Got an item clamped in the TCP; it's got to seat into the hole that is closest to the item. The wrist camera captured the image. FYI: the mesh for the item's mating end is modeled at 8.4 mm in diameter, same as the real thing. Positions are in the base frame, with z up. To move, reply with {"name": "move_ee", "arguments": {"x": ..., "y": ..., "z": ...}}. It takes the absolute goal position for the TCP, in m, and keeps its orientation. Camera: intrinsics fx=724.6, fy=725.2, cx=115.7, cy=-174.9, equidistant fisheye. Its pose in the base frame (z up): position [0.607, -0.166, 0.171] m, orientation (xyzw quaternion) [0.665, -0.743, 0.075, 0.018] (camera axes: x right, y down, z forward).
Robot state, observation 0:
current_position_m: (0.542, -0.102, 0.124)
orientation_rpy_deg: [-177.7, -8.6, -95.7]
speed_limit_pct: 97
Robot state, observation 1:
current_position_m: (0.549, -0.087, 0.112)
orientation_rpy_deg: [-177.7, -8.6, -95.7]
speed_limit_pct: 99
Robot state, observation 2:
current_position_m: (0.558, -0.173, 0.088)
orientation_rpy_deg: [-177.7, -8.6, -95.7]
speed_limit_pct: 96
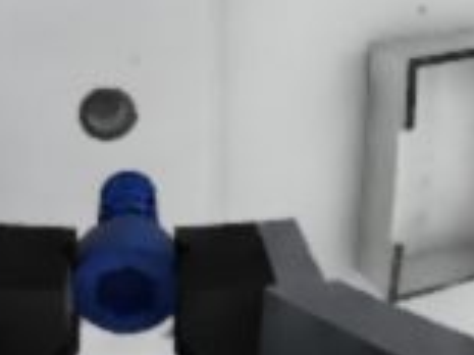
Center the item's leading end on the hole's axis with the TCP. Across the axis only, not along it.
{"name": "move_ee", "arguments": {"x": 0.554, "y": -0.176, "z": 0.088}}
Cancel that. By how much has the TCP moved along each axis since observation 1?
(0.009, -0.086, -0.024)
